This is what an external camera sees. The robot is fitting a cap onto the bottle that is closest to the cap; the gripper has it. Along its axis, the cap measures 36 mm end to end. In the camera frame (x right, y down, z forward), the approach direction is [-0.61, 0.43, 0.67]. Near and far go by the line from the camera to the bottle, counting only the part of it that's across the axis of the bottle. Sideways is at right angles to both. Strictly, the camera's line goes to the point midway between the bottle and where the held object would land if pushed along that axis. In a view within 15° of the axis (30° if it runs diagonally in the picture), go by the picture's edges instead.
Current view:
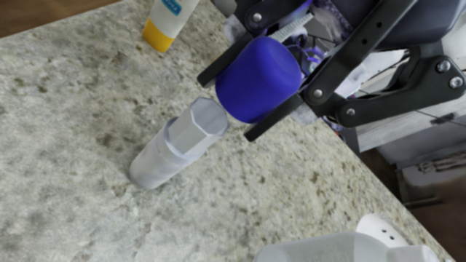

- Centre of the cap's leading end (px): (240, 97)
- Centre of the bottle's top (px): (210, 116)
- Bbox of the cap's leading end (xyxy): [215, 73, 262, 123]
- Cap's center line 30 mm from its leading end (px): (275, 65)
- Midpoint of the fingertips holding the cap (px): (224, 110)
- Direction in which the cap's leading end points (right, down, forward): [-0.59, 0.45, 0.67]
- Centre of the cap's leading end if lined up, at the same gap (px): (230, 98)
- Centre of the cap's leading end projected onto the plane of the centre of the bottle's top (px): (220, 114)
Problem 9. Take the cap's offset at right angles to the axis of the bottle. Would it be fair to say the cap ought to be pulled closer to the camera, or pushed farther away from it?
pulled
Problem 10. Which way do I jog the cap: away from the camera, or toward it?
toward
